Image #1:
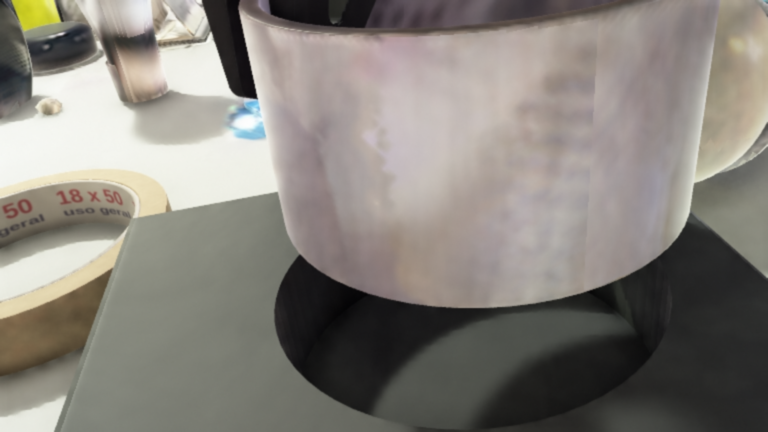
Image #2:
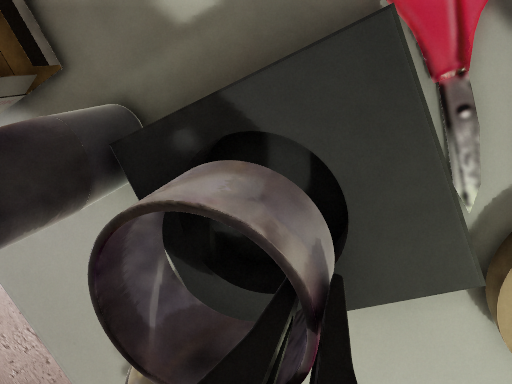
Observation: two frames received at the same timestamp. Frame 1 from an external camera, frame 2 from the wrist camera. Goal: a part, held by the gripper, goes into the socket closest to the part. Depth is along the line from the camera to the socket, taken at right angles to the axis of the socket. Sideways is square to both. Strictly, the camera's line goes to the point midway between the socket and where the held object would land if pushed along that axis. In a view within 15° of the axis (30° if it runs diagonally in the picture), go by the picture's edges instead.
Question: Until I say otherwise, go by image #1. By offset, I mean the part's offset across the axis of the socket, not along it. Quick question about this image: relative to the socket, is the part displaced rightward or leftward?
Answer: It's displaced rightward.
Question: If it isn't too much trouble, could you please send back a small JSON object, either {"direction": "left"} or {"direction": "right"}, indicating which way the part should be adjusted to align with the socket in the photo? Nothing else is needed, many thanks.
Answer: {"direction": "left"}
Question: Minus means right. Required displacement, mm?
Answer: 4.2 mm
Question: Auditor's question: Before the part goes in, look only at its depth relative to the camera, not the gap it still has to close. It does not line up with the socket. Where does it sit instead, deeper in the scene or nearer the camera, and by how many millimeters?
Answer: Deeper in the scene, 6.2 mm
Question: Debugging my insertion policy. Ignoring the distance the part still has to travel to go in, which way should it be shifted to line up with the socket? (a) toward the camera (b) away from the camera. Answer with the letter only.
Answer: a
